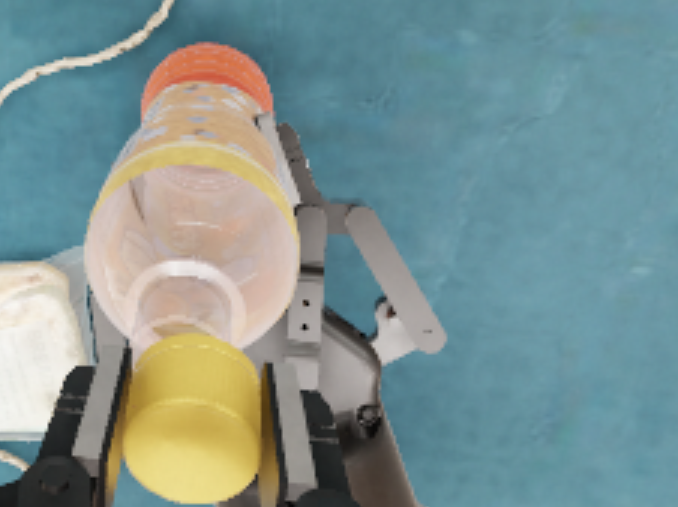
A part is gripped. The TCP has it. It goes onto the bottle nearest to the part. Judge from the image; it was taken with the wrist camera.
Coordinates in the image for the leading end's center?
[195, 386]
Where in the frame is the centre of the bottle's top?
[179, 362]
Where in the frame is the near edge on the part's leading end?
[199, 334]
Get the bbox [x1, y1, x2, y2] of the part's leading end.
[131, 333, 259, 435]
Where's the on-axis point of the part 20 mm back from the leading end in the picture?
[190, 455]
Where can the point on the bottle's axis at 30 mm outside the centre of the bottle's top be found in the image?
[170, 457]
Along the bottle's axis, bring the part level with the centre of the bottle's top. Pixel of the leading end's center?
[195, 378]
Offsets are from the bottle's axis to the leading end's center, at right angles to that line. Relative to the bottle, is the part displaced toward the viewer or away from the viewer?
Away from the viewer
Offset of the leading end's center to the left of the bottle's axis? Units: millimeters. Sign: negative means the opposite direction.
-4.2
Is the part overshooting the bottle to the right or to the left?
right
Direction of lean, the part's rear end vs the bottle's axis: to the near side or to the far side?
far side
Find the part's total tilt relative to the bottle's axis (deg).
5°
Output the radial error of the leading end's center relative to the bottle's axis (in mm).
5.8 mm
